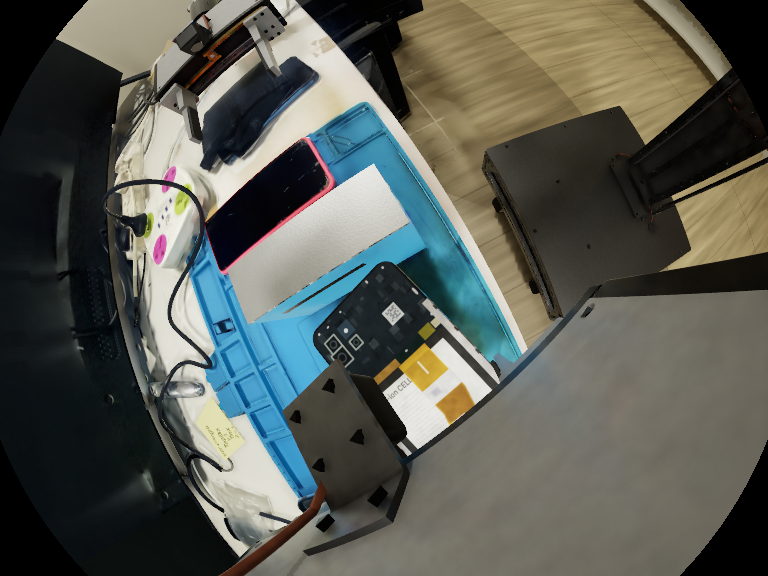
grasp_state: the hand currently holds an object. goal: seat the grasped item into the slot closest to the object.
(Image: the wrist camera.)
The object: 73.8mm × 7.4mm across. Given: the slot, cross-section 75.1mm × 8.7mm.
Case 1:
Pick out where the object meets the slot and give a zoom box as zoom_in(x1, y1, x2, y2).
zoom_in(240, 140, 590, 490)
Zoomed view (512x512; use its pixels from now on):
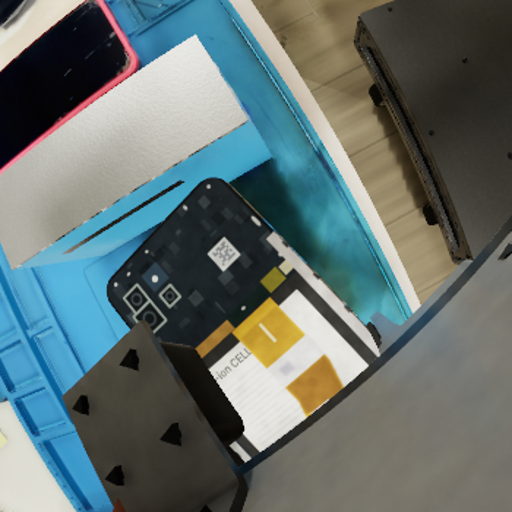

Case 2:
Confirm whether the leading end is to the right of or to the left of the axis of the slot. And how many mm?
12.4 mm right

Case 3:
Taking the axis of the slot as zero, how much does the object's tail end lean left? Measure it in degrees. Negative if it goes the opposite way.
-12

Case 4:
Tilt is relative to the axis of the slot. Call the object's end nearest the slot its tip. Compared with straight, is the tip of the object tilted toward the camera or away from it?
The tip is tilted 14° away from the camera.

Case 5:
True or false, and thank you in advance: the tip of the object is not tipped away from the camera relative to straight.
False

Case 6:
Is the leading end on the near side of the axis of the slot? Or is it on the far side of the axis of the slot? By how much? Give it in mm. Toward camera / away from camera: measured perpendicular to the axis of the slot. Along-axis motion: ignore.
Hard to tell from this view: somewhere between 30.0 mm to the near side and 15.0 mm to the near side. I'd look again from closer, or from another side.

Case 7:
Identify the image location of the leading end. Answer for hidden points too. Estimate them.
(156, 232)

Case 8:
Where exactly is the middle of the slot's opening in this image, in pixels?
(119, 219)

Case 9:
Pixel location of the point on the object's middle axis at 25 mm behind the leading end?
(193, 275)

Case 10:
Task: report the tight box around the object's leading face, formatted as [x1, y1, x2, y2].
[104, 175, 211, 283]

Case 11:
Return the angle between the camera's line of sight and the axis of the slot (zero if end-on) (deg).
78

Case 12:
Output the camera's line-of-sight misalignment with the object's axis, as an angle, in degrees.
69

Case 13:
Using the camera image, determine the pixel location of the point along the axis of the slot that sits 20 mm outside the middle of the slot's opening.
(137, 255)

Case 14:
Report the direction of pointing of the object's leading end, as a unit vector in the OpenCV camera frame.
[-0.65, -0.69, 0.31]

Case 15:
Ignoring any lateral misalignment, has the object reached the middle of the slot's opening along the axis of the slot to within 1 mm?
No

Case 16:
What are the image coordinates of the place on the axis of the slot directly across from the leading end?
(135, 251)

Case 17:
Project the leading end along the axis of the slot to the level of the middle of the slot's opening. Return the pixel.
(138, 197)
